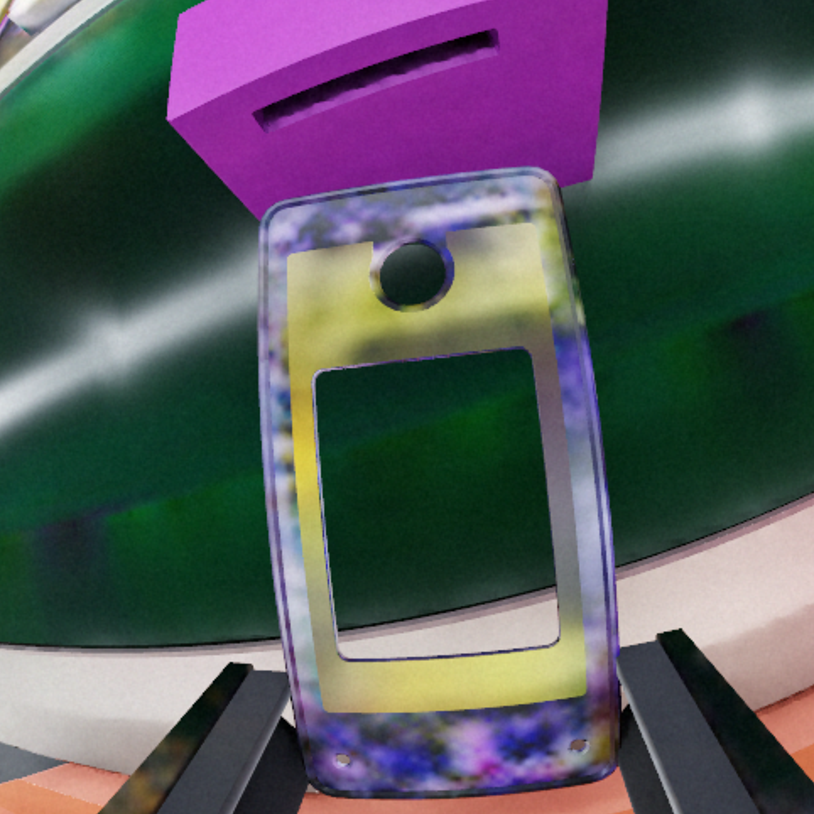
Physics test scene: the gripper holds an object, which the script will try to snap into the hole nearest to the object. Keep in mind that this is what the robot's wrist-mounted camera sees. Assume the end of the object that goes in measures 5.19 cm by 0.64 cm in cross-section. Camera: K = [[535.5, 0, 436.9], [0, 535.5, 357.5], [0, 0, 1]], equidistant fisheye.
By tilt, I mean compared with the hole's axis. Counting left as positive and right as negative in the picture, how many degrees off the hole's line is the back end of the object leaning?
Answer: 9°
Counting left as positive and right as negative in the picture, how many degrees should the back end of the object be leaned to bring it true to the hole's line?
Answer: -9°
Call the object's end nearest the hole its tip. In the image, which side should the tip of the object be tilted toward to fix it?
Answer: Left
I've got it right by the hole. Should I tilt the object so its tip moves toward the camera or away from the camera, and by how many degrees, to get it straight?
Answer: Tip away from the camera, 6°
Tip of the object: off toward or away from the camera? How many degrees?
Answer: Toward, 6°
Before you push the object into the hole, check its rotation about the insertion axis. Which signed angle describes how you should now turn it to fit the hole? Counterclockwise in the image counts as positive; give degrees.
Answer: +5°
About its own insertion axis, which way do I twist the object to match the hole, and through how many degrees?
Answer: Counterclockwise, through 5 degrees.
